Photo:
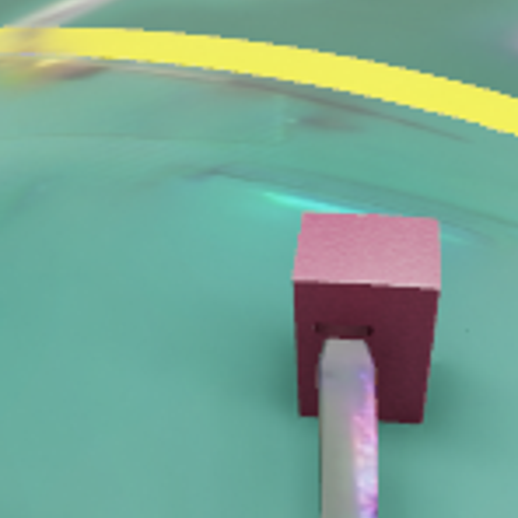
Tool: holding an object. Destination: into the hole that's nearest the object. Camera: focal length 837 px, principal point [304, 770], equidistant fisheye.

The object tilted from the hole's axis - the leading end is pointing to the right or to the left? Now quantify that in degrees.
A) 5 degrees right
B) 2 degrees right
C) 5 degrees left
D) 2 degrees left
C
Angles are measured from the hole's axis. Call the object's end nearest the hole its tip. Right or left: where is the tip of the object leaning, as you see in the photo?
left
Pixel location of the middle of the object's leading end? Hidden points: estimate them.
[345, 341]
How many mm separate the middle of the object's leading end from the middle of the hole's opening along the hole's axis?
7 mm
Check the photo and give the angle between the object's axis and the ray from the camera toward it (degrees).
47 degrees
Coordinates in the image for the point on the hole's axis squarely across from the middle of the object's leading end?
[341, 348]
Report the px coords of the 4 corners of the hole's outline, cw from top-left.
[312, 323], [373, 326], [372, 336], [313, 333]
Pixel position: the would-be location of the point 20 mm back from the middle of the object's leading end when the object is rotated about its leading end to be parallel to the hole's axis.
[340, 401]
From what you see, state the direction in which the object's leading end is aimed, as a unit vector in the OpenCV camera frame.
[0.01, -0.97, 0.24]
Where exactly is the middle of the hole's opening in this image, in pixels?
[342, 329]
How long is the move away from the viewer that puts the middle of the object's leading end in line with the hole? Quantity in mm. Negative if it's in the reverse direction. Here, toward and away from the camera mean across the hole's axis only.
2
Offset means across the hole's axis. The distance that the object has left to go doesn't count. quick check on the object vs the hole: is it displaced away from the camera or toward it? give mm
toward the camera, 2 mm
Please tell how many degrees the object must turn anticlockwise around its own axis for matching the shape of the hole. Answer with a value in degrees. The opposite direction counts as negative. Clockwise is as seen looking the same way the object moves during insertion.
7
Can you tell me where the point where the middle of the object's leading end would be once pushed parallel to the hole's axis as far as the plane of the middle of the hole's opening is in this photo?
[347, 323]
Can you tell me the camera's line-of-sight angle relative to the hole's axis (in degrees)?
42 degrees
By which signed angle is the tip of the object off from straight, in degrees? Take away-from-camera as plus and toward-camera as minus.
-4°
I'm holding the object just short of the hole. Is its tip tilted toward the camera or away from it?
Toward the camera.
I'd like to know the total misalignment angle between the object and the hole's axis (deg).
6 degrees
